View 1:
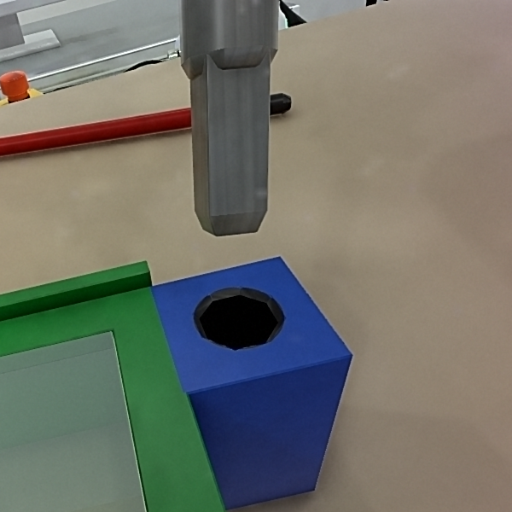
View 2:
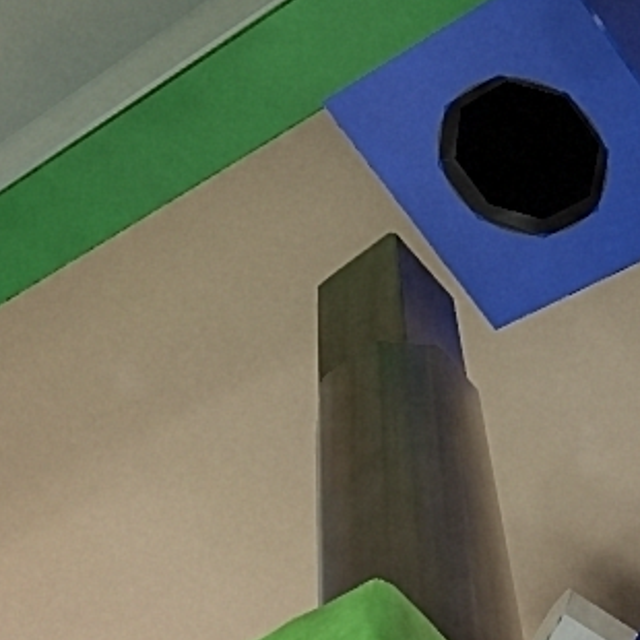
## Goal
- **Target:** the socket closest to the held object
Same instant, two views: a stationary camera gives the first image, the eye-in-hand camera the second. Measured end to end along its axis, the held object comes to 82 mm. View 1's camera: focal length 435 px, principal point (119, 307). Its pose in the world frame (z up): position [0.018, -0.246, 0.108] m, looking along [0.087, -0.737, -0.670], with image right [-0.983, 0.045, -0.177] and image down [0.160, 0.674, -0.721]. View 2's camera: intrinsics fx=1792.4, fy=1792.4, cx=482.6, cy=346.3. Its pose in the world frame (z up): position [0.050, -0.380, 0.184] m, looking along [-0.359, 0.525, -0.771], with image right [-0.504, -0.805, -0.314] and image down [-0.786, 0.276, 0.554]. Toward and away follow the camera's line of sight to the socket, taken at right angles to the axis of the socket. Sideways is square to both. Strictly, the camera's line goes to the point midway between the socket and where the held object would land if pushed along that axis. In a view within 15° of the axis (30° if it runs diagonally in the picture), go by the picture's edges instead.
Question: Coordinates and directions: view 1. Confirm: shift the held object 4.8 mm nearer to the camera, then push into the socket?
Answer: No. That move goes the wrong way. Swing the held object's tail end 25° nearer to the camera, pivoting on its leading end. Shift the held object 4.8 mm further from the camera. Then push it straight in.
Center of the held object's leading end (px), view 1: (229, 231)
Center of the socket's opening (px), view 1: (237, 316)
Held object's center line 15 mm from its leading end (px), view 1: (228, 117)
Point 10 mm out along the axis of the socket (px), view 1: (238, 273)
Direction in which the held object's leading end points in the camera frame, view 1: [0.09, 0.95, 0.31]
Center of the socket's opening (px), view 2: (521, 158)
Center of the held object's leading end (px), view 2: (383, 278)
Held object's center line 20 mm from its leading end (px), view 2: (395, 398)
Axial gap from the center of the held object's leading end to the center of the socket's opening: 21.7 mm
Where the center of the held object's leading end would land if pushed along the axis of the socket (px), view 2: (469, 152)
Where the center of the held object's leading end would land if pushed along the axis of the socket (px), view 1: (230, 335)
